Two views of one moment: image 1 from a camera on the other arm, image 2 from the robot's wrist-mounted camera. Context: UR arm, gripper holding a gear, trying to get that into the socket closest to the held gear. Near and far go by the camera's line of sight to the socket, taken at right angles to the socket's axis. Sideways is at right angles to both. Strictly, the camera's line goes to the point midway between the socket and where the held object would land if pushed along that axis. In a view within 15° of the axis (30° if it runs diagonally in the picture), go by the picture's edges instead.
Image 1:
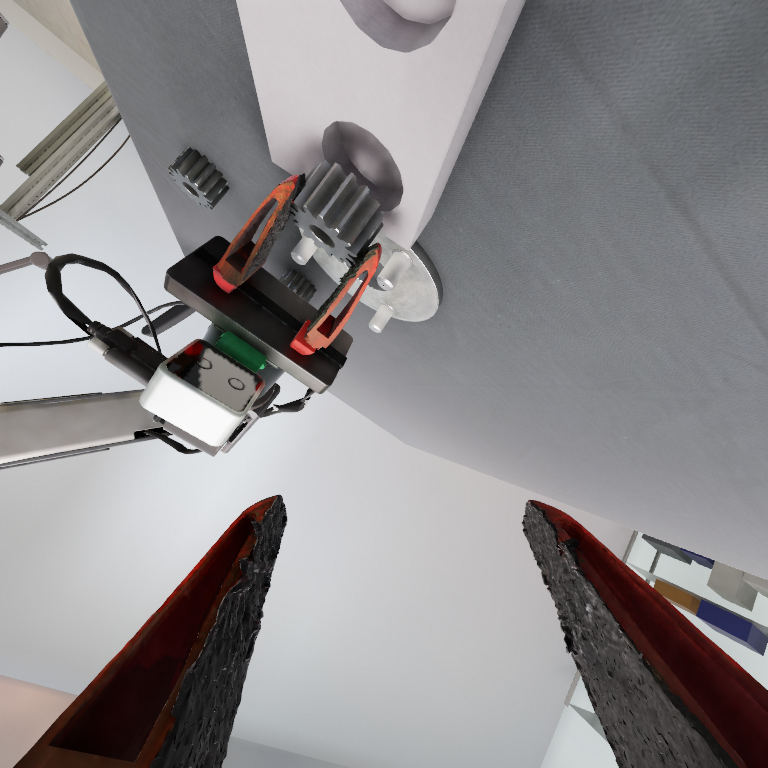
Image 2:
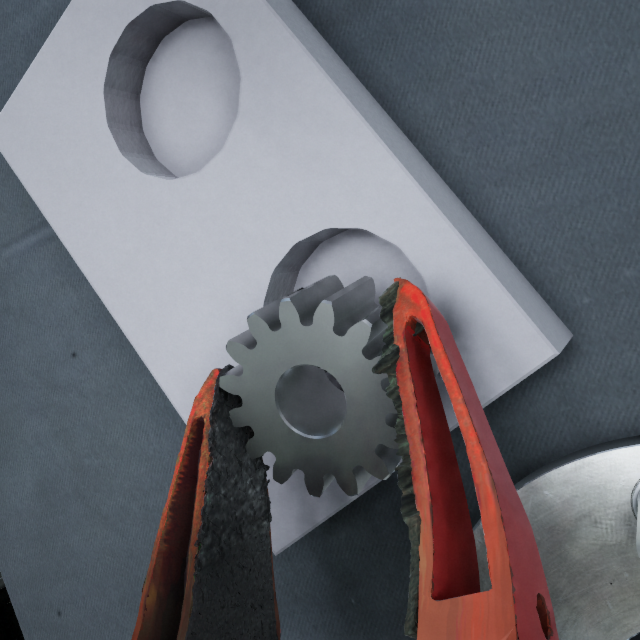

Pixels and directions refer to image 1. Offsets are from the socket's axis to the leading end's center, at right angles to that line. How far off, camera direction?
10 mm too far from the camera.
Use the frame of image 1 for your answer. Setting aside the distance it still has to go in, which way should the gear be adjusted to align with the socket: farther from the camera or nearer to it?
Nearer
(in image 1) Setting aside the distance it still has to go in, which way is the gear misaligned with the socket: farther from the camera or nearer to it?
Farther
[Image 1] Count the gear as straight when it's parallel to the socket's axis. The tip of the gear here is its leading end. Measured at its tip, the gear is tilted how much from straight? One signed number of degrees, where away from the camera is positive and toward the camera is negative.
-7.9°
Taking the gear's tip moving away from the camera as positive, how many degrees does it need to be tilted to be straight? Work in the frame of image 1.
7.9°
